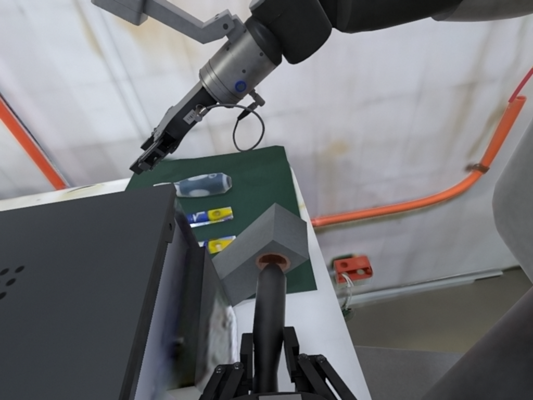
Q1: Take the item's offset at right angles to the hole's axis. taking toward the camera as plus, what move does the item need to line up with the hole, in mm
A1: +5.4 mm

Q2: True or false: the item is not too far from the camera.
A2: False
